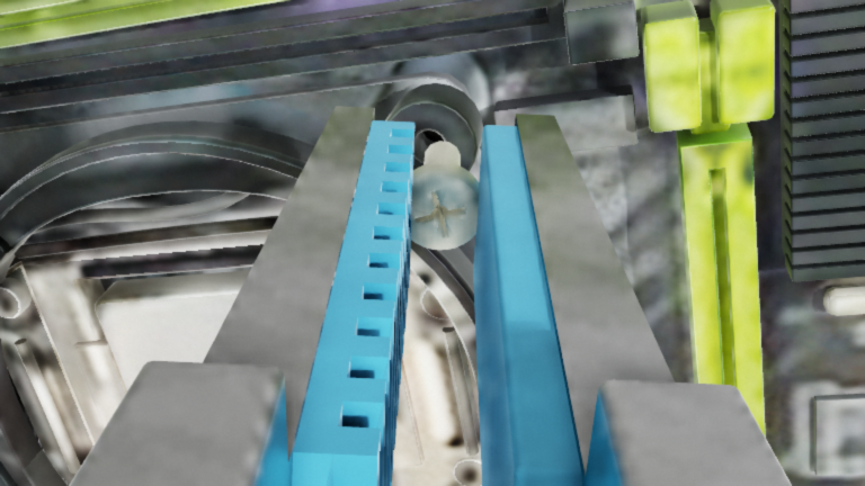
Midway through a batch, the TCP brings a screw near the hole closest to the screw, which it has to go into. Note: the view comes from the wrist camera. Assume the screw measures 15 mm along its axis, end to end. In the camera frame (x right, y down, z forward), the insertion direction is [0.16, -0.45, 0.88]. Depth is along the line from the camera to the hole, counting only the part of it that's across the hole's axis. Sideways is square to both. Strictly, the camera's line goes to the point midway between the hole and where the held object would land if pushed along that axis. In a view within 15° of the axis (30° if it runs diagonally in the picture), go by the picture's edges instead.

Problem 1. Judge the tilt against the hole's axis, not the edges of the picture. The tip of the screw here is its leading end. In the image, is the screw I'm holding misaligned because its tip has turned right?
No
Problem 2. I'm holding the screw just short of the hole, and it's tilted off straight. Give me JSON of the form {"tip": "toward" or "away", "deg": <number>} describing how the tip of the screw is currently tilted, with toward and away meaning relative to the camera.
{"tip": "away", "deg": 3}
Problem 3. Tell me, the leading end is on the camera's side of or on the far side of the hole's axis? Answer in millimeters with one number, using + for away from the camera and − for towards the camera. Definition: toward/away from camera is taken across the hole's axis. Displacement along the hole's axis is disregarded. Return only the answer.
-4.7
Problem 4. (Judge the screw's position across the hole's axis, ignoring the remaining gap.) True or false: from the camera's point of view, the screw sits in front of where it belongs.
True
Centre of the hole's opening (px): (429, 146)
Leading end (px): (442, 156)
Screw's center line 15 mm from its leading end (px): (440, 214)
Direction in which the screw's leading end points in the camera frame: [0.02, -0.44, 0.90]
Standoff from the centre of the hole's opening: 12.2 mm
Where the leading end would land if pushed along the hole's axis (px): (457, 120)
